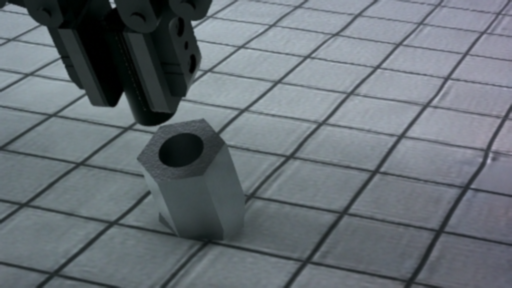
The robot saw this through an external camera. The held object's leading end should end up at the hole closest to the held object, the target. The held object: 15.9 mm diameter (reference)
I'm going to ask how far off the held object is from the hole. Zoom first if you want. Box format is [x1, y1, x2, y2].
[50, 0, 290, 240]
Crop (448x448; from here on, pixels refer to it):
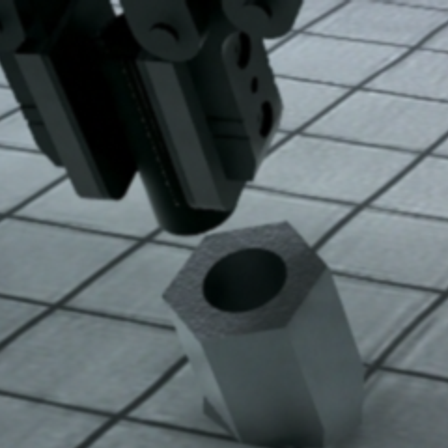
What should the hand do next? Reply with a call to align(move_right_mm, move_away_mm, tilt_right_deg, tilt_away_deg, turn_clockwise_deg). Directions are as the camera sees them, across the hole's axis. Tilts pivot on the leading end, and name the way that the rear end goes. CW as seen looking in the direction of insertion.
align(3.3, 1.6, -1, -1, 0)
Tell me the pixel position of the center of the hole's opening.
[244, 280]
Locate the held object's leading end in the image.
[196, 206]
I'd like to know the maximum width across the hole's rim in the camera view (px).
88
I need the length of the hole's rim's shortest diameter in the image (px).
61
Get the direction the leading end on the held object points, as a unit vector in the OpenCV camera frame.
[0.21, 0.69, 0.69]
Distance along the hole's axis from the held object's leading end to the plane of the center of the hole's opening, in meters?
0.0234 m
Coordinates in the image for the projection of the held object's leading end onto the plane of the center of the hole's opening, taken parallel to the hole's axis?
[230, 291]
